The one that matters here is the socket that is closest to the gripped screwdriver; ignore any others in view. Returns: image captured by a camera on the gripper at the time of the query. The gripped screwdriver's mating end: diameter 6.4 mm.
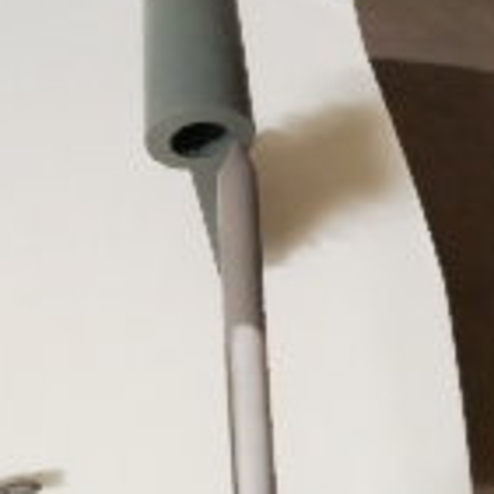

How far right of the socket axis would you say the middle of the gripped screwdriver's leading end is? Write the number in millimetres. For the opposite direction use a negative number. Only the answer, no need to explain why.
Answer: +5.8
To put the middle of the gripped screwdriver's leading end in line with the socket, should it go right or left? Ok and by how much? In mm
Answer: left, 5.8 mm
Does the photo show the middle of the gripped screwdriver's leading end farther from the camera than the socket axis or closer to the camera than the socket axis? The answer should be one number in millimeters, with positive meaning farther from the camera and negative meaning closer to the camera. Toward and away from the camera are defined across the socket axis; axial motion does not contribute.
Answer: +1.8
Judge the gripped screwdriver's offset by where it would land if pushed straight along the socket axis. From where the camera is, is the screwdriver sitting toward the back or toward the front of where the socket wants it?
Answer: back
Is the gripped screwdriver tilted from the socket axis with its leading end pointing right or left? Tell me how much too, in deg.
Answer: right, 3 degrees
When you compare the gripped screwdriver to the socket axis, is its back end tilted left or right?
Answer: left
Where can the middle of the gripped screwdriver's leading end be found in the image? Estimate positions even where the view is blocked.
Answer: [236, 142]
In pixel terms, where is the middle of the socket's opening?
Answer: [200, 140]
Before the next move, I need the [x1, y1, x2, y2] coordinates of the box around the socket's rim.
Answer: [169, 122, 231, 158]
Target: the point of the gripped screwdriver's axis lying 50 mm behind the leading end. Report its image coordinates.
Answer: [248, 398]
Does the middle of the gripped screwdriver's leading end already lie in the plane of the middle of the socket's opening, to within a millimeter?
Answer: yes
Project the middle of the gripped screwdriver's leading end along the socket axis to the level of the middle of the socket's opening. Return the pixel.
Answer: [236, 142]
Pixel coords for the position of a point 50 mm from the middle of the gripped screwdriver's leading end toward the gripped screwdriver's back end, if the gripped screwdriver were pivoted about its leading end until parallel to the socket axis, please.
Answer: [268, 396]
